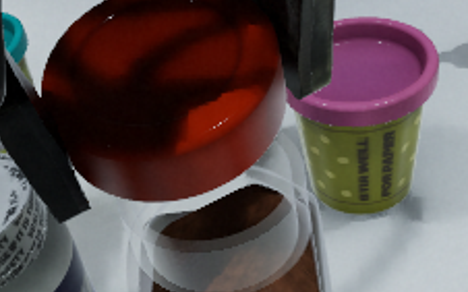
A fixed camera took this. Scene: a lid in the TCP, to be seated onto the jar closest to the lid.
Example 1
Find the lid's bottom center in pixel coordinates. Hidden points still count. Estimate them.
(170, 107)
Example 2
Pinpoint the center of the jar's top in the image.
(207, 176)
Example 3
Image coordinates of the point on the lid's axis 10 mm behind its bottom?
(159, 72)
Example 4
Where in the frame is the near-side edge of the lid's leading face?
(192, 198)
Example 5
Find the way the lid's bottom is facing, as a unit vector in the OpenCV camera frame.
[0.24, 0.59, 0.77]
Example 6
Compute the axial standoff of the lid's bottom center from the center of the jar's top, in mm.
15
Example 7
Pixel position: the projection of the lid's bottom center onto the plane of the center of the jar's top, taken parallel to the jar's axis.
(184, 161)
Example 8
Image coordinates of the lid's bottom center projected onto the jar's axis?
(194, 121)
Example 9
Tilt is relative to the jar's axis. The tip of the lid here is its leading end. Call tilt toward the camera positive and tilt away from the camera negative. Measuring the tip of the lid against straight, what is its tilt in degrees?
-10°
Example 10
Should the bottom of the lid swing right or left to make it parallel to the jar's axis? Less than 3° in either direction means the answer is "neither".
neither
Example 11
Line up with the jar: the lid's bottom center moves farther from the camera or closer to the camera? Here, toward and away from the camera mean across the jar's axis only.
closer
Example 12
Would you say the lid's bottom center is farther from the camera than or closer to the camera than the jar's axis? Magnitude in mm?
6 mm farther
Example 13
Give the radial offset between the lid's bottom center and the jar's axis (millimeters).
7
